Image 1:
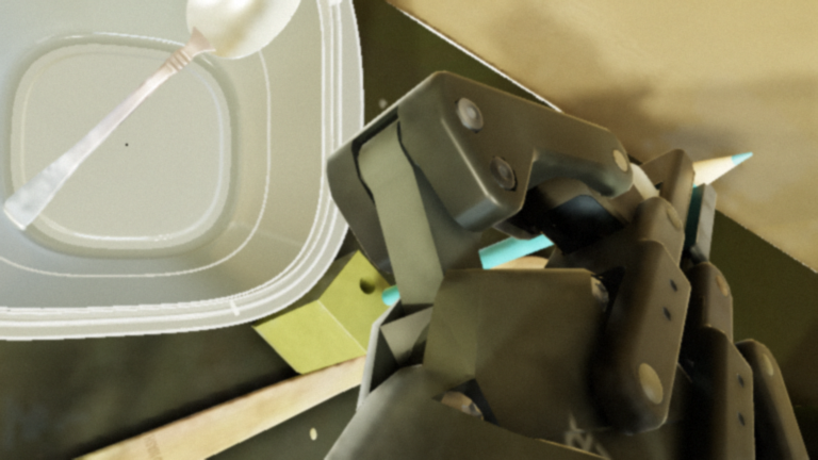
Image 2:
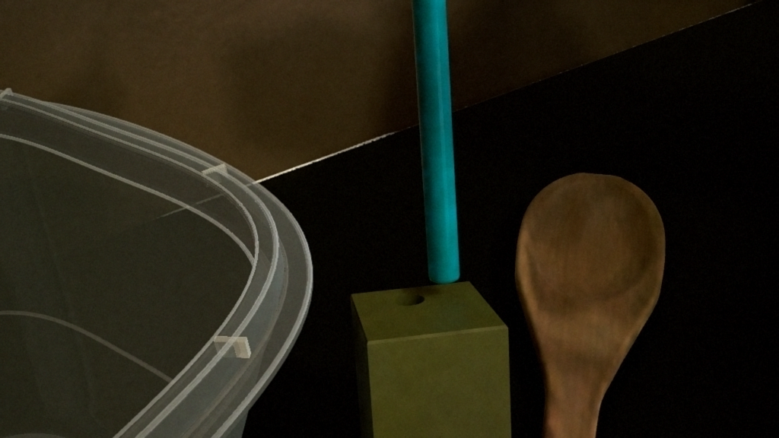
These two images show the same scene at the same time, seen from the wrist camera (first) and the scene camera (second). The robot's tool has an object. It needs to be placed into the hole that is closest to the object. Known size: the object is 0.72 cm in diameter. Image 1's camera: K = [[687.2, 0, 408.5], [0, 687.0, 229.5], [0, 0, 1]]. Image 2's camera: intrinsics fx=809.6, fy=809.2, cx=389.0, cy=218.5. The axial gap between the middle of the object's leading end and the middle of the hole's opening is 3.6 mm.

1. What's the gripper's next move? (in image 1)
Move the object 7.8 mm toward the top of the picture and 4.4 mm toward the viewer. Then guide it straight in.
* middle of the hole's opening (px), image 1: x=367, y=285
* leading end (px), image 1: x=387, y=297
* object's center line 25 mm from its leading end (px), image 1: x=426, y=282
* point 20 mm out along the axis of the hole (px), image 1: x=397, y=272
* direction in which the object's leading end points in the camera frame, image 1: [-0.61, 0.30, 0.73]
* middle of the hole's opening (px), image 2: x=407, y=300
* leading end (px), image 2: x=444, y=280
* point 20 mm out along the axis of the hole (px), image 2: x=403, y=216
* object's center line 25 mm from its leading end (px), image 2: x=438, y=175
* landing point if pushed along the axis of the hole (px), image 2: x=445, y=295
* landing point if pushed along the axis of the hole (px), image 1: x=382, y=299

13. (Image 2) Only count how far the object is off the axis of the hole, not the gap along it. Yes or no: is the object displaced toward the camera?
No

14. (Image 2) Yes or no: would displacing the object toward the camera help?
Yes
